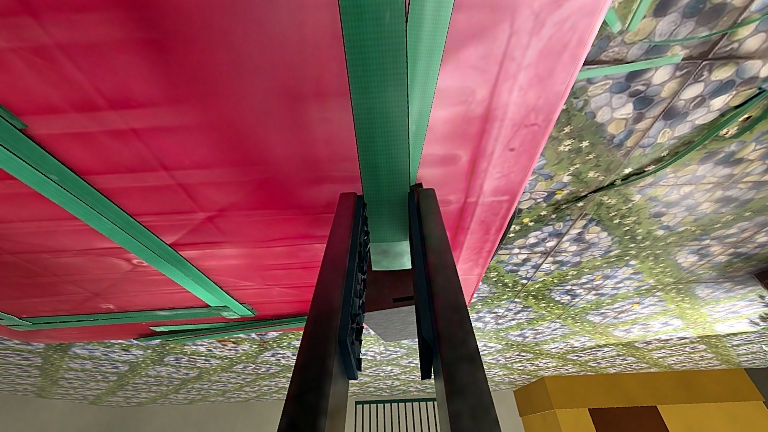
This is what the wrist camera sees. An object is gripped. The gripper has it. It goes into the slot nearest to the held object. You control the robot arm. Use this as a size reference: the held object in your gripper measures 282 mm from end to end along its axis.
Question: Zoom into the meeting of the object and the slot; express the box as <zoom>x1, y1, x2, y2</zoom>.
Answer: <zoom>250, 140, 480, 370</zoom>
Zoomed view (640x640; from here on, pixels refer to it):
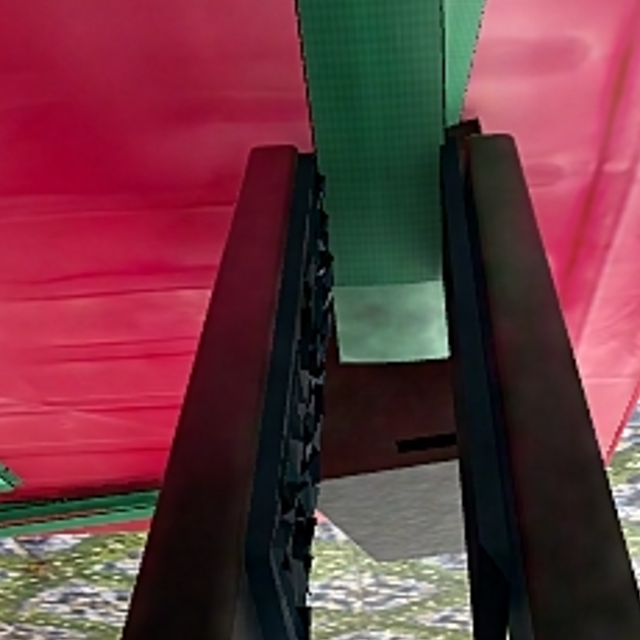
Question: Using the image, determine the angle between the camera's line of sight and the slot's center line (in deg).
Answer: 24°
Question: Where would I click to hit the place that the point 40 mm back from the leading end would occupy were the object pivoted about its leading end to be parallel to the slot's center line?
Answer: (291, 189)
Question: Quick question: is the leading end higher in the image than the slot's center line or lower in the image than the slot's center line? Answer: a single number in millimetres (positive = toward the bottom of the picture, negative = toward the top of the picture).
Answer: -2.5
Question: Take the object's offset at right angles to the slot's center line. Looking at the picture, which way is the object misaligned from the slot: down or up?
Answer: Up
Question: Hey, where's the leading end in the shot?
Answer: (395, 358)
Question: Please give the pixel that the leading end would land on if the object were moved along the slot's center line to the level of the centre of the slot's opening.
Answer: (438, 426)
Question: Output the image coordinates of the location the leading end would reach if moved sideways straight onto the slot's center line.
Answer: (402, 373)
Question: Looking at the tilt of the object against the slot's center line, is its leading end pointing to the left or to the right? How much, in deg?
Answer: left, 12°
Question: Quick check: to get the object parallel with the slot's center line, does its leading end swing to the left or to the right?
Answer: right
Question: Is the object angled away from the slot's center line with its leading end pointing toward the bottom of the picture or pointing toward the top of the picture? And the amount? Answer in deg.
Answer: down, 18°
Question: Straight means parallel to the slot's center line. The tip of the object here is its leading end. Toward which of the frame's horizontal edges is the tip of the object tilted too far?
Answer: Toward the bottom edge
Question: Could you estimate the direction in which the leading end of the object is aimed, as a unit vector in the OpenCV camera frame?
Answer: [0.07, 0.82, 0.57]
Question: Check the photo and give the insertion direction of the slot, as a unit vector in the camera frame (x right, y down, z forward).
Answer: [0.29, 0.57, 0.77]
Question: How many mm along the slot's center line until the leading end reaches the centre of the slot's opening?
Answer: 25.6 mm
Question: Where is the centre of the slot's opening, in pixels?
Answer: (444, 440)
